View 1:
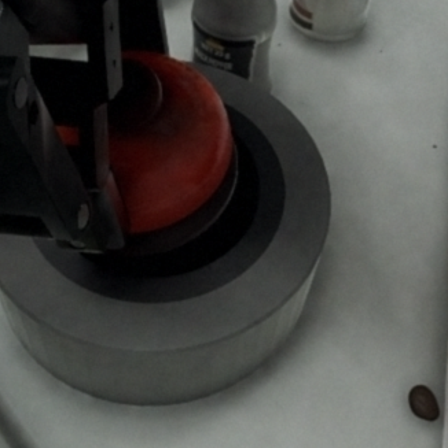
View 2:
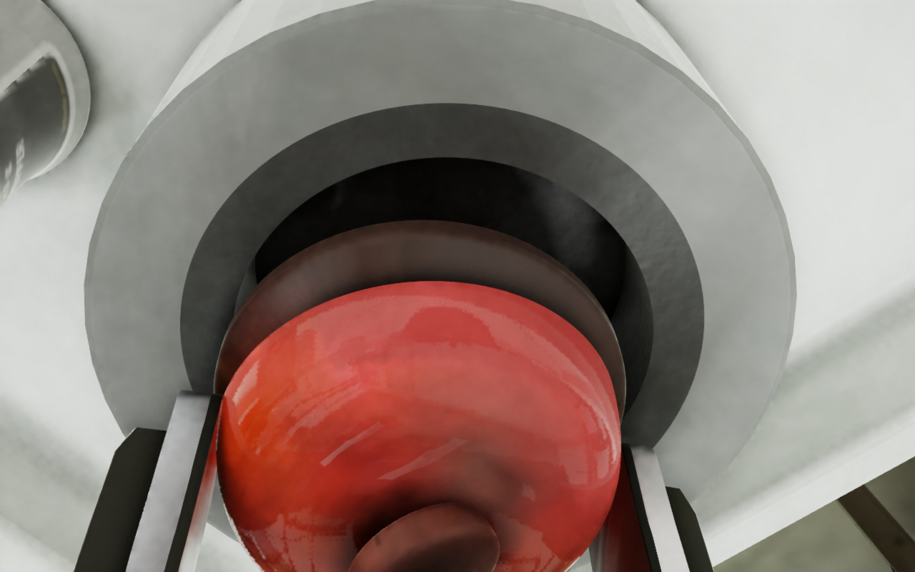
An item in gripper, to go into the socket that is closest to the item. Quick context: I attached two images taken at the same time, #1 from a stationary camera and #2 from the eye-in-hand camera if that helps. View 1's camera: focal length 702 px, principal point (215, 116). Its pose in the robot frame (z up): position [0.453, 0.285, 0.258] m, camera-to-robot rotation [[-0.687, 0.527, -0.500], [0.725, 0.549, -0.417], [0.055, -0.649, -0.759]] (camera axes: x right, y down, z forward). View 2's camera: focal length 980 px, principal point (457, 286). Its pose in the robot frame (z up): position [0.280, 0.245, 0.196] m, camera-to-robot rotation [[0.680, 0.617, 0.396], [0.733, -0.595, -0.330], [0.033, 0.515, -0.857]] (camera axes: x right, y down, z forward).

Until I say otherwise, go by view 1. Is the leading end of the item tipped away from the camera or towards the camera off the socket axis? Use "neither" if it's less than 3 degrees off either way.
neither
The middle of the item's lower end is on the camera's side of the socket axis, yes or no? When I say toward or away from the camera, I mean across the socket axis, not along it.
no
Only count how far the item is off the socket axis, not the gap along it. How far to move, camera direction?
4.4 mm toward the camera.
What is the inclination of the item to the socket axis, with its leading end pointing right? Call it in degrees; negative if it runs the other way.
3
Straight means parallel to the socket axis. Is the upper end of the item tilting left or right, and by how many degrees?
Left, 3 degrees
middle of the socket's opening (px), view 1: (155, 182)
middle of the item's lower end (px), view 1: (135, 166)
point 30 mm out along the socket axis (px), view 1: (154, 128)
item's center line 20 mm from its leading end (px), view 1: (131, 131)
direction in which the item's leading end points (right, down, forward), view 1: [-0.01, 0.64, 0.77]
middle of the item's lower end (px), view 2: (421, 394)
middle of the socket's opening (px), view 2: (444, 350)
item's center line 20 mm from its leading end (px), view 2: (422, 473)
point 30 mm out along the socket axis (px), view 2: (448, 463)
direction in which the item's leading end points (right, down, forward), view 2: [-0.04, -0.55, 0.83]
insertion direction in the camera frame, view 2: [-0.03, -0.51, 0.86]
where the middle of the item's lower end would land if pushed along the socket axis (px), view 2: (421, 382)
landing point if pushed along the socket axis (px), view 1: (136, 172)
